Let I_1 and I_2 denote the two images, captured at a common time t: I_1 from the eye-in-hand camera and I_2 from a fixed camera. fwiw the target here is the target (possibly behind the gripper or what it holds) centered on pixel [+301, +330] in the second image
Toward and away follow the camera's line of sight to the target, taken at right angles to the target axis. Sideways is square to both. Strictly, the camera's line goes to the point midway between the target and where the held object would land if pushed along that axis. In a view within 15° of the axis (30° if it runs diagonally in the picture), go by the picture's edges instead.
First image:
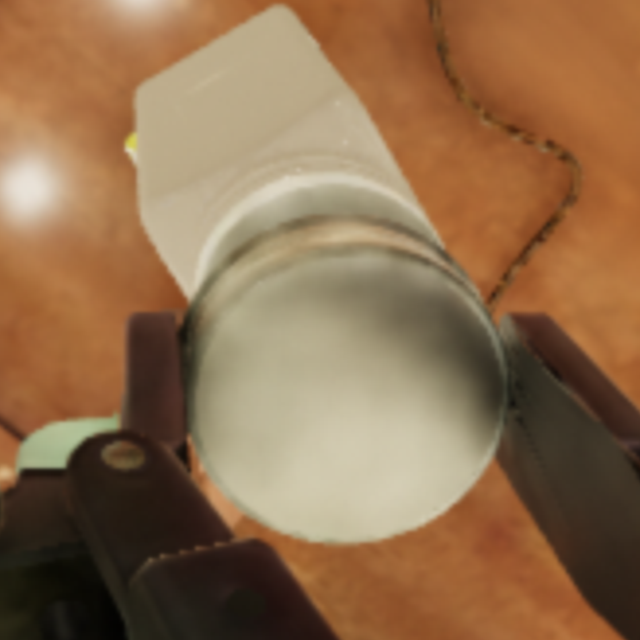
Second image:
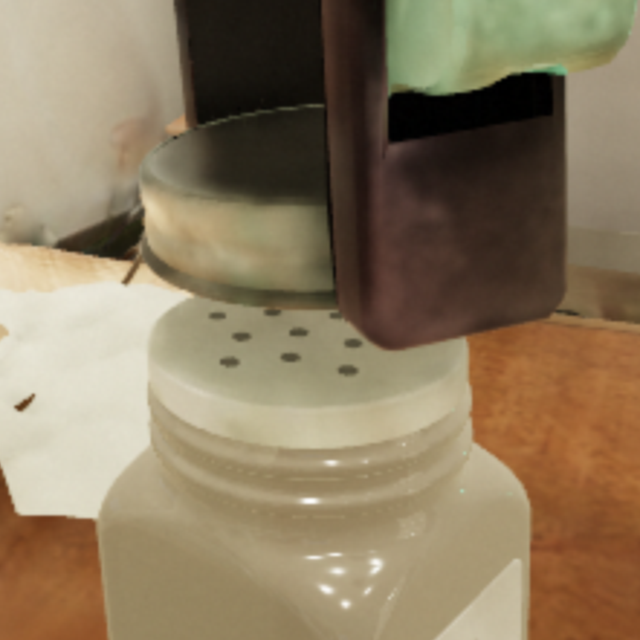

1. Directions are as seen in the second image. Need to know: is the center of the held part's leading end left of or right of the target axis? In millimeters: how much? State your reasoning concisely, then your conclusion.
Leading end at (323, 235), target at (301, 330)
Gap along the axis ≈ 12.6 mm
Pushed straight on, it lands at (326, 330)
Its miss has a component of 25.0 px right
Scale that way ≈ 8.2 px/mm
Offset = 25.0 / 8.2 = 3.0 mm
Answer: right, 3.0 mm

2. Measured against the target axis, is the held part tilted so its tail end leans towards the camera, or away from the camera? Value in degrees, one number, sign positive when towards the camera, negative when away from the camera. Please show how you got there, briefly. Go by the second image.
Leading end at (323, 235)
10 mm back along its center line: (317, 156)
If it were straight, that would be at (320, 156)
The difference has a component of 0.5 px towards the camera
At about 2.24 px/mm, that's 0.5 / 2.24 = 0.2 mm
Its tail end leans asin(0.2 / 10) = 1° that way, so its leading end points away from the camera
Answer: 1

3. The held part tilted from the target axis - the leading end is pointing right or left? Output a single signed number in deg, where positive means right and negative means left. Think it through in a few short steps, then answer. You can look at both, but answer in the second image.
Leading end at (323, 235)
10 mm back along its center line: (317, 156)
If it were straight, that would be at (320, 156)
The difference has a component of 3.0 px left
At about 8.58 px/mm, that's 3.0 / 8.58 = 0.3 mm
Its tail end leans asin(0.3 / 10) = 2° that way, so its leading end points right
Answer: 2
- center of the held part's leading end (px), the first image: (333, 363)
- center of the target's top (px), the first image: (325, 306)
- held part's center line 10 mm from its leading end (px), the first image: (346, 397)
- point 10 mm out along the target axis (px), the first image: (338, 336)
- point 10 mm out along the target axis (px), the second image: (298, 255)
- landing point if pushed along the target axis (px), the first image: (317, 323)

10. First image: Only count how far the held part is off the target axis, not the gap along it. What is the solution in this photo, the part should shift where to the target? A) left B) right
B

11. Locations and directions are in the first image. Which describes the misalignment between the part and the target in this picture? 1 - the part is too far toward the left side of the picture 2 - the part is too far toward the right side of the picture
1
